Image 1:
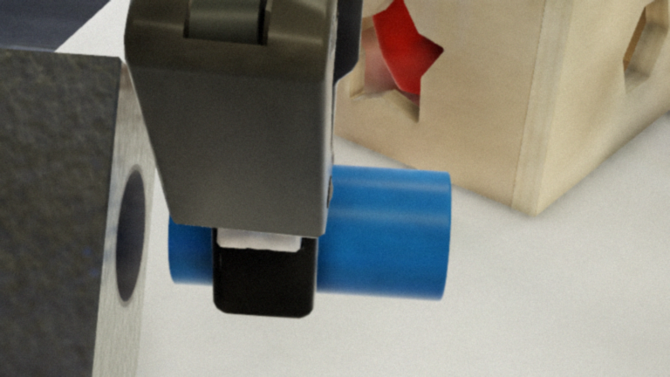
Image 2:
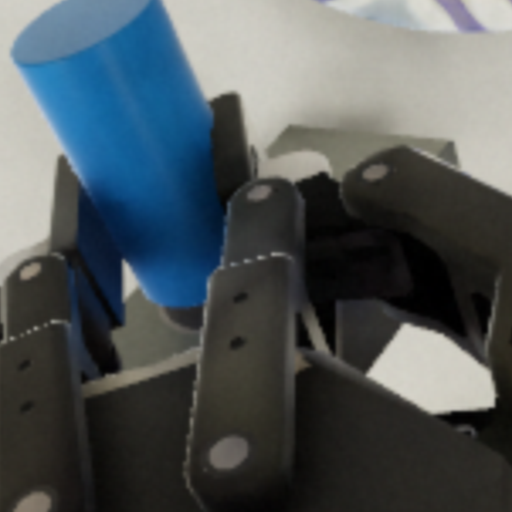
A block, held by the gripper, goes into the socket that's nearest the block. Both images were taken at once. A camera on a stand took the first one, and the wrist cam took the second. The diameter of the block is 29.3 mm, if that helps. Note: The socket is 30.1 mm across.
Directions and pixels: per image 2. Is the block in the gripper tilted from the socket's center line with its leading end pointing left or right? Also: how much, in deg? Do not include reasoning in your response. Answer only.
1 deg right

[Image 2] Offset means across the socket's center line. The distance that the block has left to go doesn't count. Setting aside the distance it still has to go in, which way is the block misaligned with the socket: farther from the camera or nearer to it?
Nearer

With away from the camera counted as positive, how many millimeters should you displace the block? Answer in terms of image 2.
5 mm
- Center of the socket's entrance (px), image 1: [131, 235]
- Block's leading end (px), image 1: [179, 219]
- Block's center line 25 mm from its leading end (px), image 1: [289, 226]
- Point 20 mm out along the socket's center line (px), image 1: [218, 242]
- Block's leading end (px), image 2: [203, 260]
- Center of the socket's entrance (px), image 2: [224, 281]
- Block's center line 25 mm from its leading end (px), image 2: [158, 170]
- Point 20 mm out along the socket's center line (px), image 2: [192, 214]
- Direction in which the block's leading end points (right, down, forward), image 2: [0.39, 0.73, 0.57]
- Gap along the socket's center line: 11 mm
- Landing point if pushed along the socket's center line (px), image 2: [221, 297]
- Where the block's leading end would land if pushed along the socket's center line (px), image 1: [130, 215]

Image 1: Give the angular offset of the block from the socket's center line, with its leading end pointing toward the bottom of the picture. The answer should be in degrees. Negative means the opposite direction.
1
